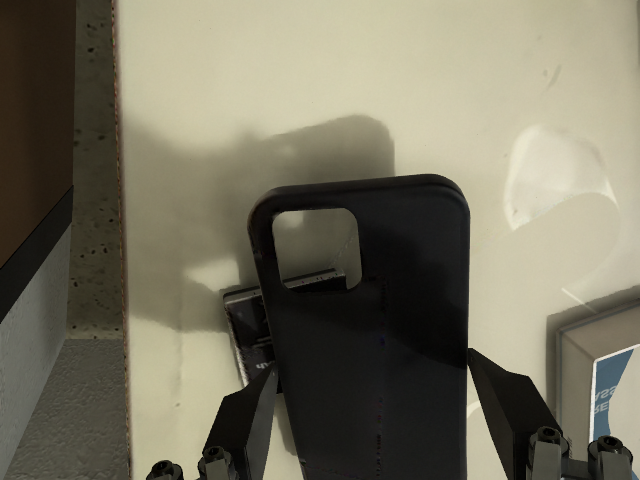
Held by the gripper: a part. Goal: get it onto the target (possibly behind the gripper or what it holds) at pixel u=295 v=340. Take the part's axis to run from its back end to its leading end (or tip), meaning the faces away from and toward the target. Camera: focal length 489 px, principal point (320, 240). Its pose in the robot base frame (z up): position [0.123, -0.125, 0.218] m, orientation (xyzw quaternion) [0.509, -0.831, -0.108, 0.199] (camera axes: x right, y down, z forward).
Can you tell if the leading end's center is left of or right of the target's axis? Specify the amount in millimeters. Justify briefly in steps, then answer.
Leading end at (371, 356), target at (295, 340)
Gap along the axis ≈ 16.9 mm
Pushed straight on, it lands at (359, 333)
Its miss has a component of 61.7 px right
Scale that way ≈ 2.3 px/mm
Offset = 61.7 / 2.3 = 26.8 mm
Answer: 26.8 mm right

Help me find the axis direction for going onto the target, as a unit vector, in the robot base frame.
[0.00, 0.00, -1.00]

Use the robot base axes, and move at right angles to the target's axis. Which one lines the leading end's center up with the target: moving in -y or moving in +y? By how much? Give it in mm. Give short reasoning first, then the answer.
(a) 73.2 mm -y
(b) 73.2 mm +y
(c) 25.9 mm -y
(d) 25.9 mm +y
Move right ≈ -26.8 mm, along [-0.09, -1.00, 0.00]
Move away from the camera ≈ -10.0 mm, along [-1.00, 0.09, 0.00]
y: -26.8 × -1.0 + -10.0 × 0.09 = 25.9 mm
Answer: d

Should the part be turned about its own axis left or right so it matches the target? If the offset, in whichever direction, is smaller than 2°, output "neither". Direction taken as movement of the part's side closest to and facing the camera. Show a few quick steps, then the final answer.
Across its leading end, its midline runs from (283, 362) to (462, 349)
Matched to the target, that would run from (283, 362) to (462, 350)
So it's rolled about 0°
Answer: neither

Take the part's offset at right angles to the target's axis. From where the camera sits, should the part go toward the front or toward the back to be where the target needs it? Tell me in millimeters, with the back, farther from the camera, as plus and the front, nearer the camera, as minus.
-10.0 mm

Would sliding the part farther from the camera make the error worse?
Yes

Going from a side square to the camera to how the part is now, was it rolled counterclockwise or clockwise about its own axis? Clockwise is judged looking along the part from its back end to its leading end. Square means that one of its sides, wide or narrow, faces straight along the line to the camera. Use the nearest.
counterclockwise

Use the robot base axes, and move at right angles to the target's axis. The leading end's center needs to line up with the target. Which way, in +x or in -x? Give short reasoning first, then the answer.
Move right ≈ -26.8 mm, along [-0.09, -1.00, 0.00]
Move away from the camera ≈ -10.0 mm, along [-1.00, 0.09, 0.00]
x: -26.8 × -0.09 + -10.0 × -1.0 = 12.4 mm
Answer: +x

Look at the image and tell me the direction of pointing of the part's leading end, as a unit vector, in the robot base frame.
[-0.01, -0.28, -0.96]

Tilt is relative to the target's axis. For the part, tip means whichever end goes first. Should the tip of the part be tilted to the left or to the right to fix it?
The tip should be tilted to the left.

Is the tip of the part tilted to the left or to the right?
The tip is tilted to the right.

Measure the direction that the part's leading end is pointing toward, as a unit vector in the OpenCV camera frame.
[0.05, -0.48, 0.87]

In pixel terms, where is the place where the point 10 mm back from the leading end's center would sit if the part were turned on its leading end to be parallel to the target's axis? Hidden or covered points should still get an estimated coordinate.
(379, 371)
